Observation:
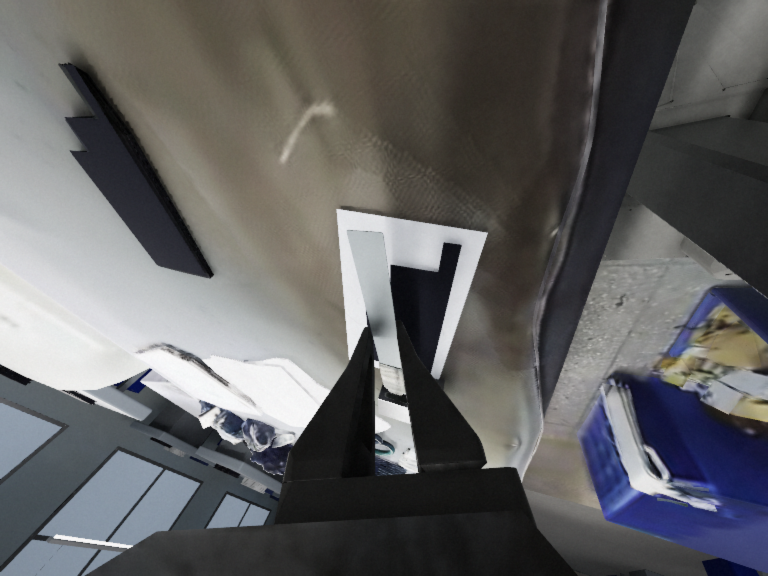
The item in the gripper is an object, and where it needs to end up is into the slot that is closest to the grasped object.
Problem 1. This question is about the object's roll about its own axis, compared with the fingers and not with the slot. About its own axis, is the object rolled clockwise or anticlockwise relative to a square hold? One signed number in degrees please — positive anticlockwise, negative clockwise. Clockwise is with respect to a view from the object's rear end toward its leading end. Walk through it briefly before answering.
Across its leading end, its midline runs from [389, 391] to [402, 395]
Square in the fingers, that would run from [388, 393] to [403, 392]
So it's rolled about 23° clockwise
=> -23
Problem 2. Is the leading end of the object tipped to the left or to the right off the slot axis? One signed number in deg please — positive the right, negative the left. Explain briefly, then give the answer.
Leading end at [395, 393]
50 mm back along its center line: [389, 360]
If it were straight, that would be at [397, 360]
The difference has a component of 8.2 px to the left
At about 1.43 px/mm, that's 8.2 / 1.43 = 5.7 mm
Its rear end leans asin(5.7 / 50) = 7° that way, so its leading end points to the right
=> 7
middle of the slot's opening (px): [397, 398]
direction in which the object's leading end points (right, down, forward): [0.12, 0.75, 0.65]
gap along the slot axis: 9.1 mm
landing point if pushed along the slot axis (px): [395, 397]
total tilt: 7 degrees
